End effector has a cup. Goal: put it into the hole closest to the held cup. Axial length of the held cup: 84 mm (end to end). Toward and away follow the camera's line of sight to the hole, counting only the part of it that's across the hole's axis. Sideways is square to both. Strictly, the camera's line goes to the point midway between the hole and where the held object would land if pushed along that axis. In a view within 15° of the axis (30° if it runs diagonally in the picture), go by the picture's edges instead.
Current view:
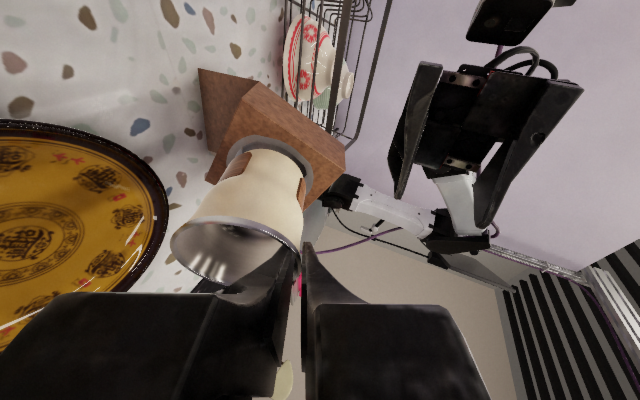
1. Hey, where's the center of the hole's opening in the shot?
(270, 175)
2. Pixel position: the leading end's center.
(269, 179)
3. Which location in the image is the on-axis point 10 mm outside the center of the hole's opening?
(268, 181)
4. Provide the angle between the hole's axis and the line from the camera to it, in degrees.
39°
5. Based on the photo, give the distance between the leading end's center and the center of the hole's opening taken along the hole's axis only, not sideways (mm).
11.7 mm
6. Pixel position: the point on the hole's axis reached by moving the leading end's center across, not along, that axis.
(267, 182)
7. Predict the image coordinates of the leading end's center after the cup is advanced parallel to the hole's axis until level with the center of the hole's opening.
(272, 172)
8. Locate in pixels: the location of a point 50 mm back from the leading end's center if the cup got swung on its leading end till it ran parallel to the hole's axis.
(252, 220)
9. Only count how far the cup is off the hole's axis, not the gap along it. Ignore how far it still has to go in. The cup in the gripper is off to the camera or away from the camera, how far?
To the camera, 4.1 mm.
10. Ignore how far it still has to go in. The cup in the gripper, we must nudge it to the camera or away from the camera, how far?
Away from the camera, 4.1 mm.
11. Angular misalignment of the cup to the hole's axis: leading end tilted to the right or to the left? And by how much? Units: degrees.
left, 1°
